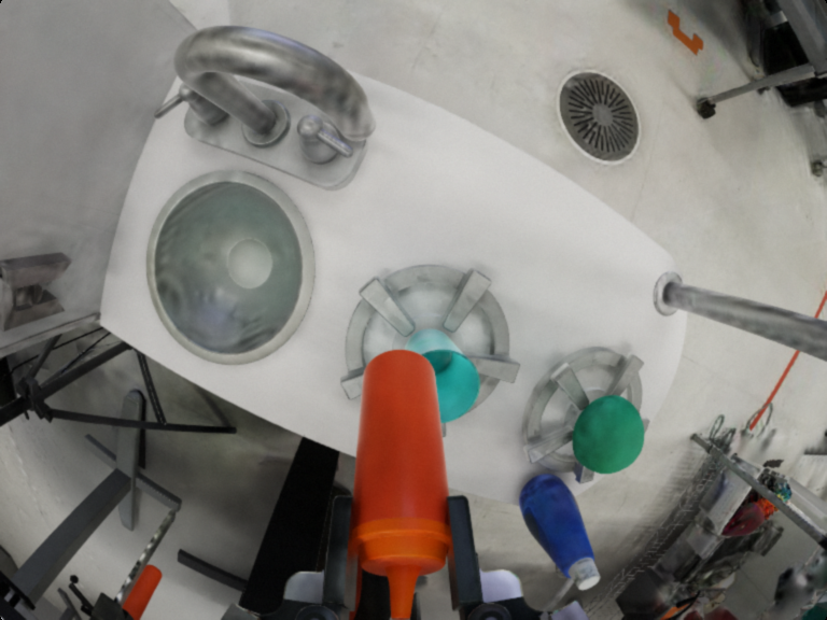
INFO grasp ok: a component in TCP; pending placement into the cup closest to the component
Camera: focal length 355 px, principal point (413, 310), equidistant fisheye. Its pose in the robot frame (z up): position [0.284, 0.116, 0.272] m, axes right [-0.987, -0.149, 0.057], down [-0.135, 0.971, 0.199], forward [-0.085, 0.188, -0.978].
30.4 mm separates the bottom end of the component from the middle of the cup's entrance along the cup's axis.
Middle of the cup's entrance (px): (440, 388)
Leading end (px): (399, 377)
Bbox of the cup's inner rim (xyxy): [401, 351, 477, 421]
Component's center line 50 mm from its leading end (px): (403, 459)
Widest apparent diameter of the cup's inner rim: 78 px
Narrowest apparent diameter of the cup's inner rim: 69 px
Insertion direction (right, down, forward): [-0.06, -0.20, 0.98]
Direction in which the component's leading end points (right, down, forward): [-0.07, -0.48, 0.87]
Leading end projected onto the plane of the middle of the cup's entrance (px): (398, 357)

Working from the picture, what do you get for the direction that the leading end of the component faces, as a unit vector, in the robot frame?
[0.06, -0.29, -0.95]

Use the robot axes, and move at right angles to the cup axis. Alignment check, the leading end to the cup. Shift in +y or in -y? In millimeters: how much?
+y, 16.3 mm

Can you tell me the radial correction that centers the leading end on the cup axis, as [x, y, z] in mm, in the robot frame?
[-27.3, 16.3, 0.0]

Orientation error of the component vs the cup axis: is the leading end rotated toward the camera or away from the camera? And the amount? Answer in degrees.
Toward, 17°

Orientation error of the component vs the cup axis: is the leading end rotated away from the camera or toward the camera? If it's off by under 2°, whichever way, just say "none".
Toward

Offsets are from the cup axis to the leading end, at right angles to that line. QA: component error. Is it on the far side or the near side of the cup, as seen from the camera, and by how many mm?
Near side, 24.4 mm

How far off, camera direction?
24.4 mm too close to the camera.

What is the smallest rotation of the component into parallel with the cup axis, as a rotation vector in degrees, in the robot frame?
[17, 3, 0]
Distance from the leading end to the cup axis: 31.8 mm
